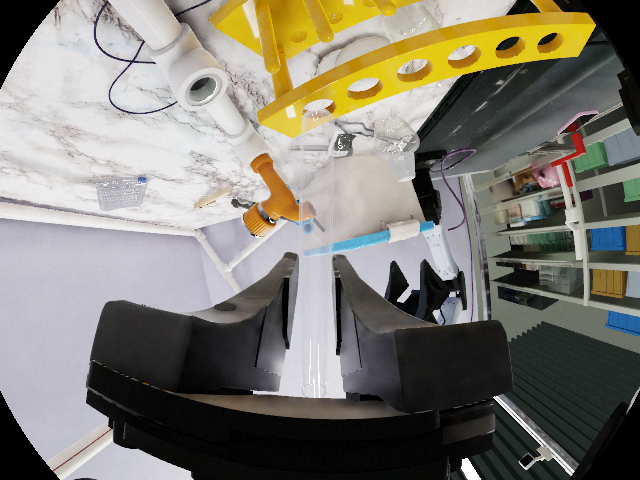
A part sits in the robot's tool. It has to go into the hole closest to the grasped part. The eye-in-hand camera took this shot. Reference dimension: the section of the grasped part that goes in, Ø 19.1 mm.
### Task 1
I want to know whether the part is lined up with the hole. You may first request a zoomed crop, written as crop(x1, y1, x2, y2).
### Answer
crop(250, 70, 420, 240)
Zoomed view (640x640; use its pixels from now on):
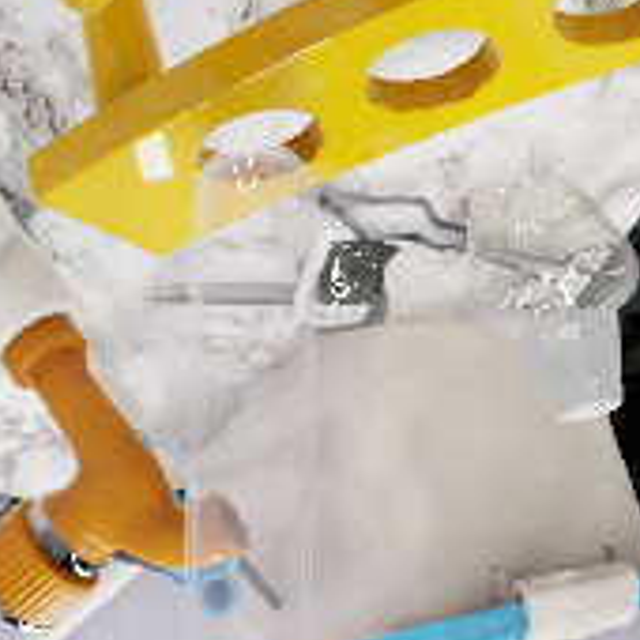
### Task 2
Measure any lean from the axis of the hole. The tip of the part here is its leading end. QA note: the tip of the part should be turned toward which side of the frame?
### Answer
Left
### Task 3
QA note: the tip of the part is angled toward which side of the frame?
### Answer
Right
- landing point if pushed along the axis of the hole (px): (250, 122)
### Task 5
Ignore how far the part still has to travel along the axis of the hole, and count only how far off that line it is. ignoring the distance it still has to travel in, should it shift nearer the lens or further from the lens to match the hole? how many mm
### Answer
further from the lens, 9 mm
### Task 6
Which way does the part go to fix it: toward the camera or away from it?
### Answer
Away from the camera, 9 mm.
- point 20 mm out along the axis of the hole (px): (287, 249)
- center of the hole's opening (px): (261, 149)
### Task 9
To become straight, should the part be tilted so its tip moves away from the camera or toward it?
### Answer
It should be tilted so its tip moves away from the camera.
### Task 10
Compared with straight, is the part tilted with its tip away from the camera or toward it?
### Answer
It's tilted with its tip toward the camera.
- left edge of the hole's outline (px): (197, 166)
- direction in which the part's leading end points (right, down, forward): [0.02, -0.98, -0.19]
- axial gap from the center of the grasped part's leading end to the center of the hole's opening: 5 mm
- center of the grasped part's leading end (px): (256, 145)
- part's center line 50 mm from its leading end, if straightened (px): (331, 437)
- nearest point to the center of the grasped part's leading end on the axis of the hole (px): (267, 171)
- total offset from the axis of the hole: 9 mm
